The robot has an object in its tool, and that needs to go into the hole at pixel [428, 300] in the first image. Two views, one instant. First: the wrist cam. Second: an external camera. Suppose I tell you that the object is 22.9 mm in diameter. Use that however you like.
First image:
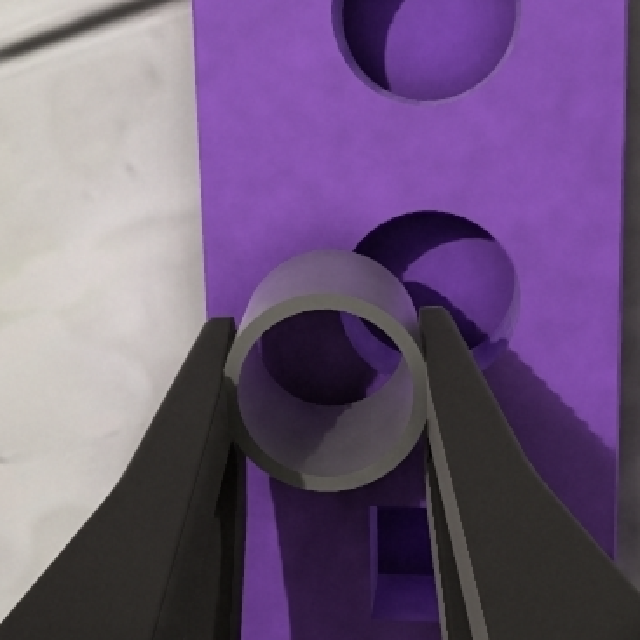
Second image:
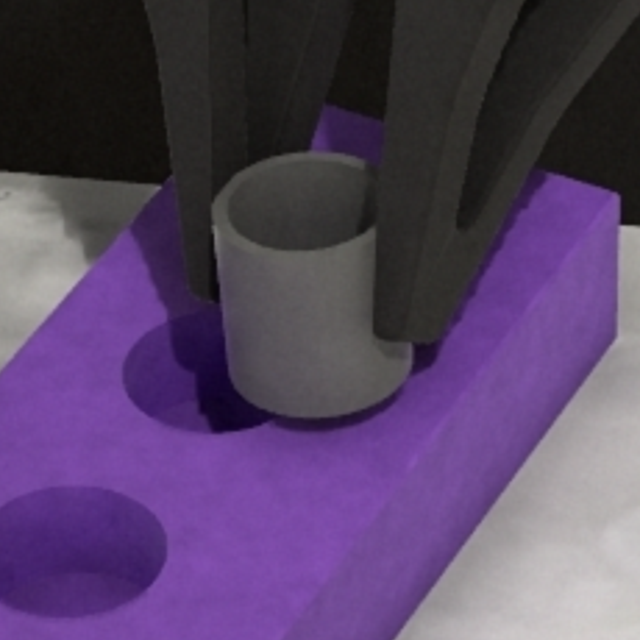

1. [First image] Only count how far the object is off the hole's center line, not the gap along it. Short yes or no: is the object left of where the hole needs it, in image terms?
Yes

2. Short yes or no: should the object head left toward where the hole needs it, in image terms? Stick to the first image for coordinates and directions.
No

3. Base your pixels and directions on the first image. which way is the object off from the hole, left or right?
left

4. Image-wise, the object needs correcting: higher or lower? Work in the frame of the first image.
Higher

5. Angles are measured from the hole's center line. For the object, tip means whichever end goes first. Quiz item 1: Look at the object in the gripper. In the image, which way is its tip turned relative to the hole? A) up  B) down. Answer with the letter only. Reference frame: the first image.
A

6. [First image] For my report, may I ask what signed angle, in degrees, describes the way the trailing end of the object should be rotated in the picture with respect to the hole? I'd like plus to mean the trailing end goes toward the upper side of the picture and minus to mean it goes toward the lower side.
+2°

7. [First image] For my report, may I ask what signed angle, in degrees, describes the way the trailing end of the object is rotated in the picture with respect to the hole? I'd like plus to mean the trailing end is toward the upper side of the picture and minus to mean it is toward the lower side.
-2°

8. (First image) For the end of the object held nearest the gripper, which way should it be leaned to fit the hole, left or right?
left

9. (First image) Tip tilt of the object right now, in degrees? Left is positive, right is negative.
+5°

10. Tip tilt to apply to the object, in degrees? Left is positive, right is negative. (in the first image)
-5°
